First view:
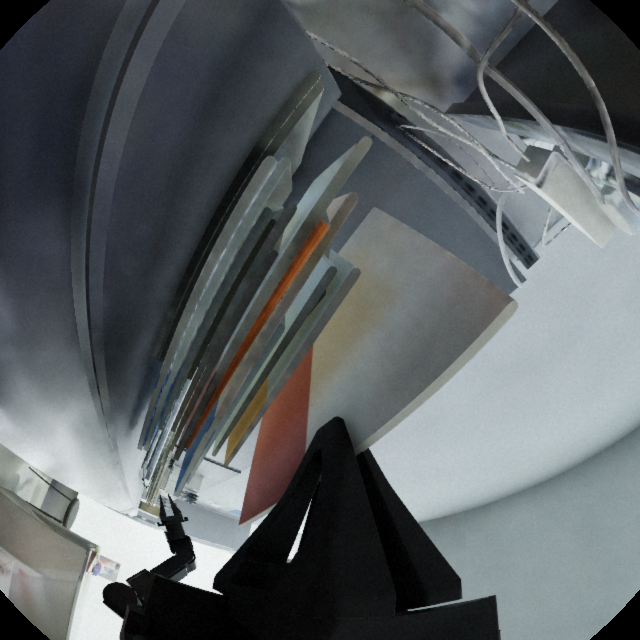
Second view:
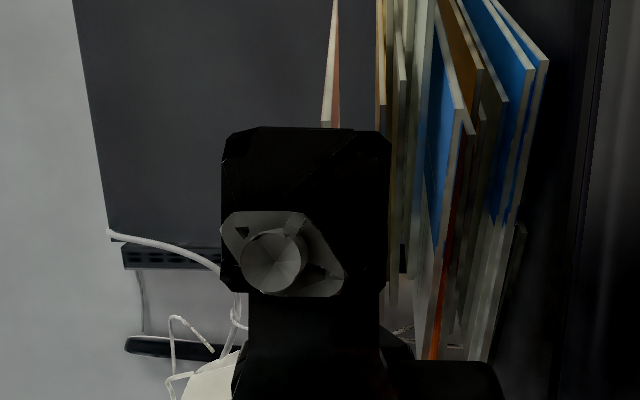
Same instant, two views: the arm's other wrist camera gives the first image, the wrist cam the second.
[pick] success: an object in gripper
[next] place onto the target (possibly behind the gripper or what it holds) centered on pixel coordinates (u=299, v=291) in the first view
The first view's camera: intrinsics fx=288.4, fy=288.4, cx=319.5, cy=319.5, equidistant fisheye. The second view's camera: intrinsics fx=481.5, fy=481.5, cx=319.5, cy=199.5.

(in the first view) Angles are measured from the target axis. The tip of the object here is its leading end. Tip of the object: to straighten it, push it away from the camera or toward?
Toward
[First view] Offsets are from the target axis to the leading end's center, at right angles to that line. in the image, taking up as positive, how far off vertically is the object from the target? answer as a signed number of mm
-8 mm
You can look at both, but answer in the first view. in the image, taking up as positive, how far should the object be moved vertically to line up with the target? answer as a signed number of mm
+8 mm
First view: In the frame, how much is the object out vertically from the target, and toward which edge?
8 mm, toward the bottom edge
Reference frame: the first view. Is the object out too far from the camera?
No
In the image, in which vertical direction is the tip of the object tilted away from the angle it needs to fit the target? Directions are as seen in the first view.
Up
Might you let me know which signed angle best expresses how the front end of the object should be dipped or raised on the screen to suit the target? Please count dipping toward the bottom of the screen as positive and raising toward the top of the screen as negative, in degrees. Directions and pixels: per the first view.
+3°
